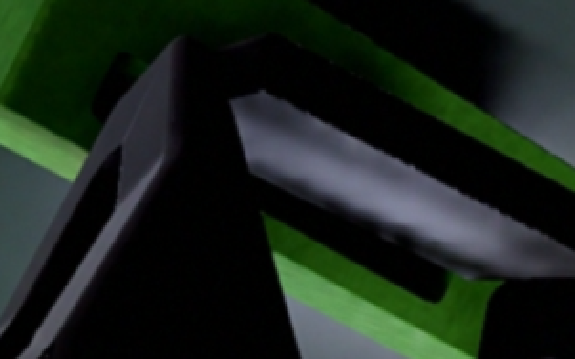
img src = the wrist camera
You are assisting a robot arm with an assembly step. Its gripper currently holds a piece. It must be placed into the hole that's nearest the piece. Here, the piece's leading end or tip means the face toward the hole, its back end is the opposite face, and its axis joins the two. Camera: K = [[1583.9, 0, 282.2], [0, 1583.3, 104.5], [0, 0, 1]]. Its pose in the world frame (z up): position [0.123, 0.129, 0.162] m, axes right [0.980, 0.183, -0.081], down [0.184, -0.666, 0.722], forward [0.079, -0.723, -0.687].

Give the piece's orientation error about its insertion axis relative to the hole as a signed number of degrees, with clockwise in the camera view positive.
-2°
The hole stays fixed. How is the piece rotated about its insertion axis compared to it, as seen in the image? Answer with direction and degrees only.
counterclockwise 2 degrees
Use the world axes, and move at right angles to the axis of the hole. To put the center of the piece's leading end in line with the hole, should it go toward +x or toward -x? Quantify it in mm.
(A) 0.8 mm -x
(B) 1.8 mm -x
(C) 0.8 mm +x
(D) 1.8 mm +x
B
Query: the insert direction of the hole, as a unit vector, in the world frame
[-0.40, -0.73, -0.55]
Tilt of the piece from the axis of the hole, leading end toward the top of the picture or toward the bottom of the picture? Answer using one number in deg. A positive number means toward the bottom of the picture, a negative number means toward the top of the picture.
5
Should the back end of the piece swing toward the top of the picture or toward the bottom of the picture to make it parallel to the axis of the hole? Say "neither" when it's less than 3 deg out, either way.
Down
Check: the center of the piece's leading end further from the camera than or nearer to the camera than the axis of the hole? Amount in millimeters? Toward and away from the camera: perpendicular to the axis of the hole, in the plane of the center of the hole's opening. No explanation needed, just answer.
2.1 mm further
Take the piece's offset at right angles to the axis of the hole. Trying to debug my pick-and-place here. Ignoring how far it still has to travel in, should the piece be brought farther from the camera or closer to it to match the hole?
Closer
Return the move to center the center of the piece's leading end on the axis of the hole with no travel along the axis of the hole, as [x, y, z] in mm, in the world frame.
[-1.8, 0.1, 1.2]
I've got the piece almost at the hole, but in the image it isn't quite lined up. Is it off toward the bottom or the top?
top
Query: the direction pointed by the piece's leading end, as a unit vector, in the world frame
[-0.36, -0.79, -0.50]
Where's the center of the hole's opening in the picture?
(287, 185)
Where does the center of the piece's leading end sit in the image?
(313, 181)
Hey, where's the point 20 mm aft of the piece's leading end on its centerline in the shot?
(400, 170)
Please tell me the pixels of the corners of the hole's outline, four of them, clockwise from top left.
(118, 47), (464, 246), (439, 308), (86, 115)
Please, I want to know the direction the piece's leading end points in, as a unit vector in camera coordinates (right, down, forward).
[-0.46, 0.10, 0.88]
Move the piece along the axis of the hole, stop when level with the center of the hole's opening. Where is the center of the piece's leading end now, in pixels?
(303, 180)
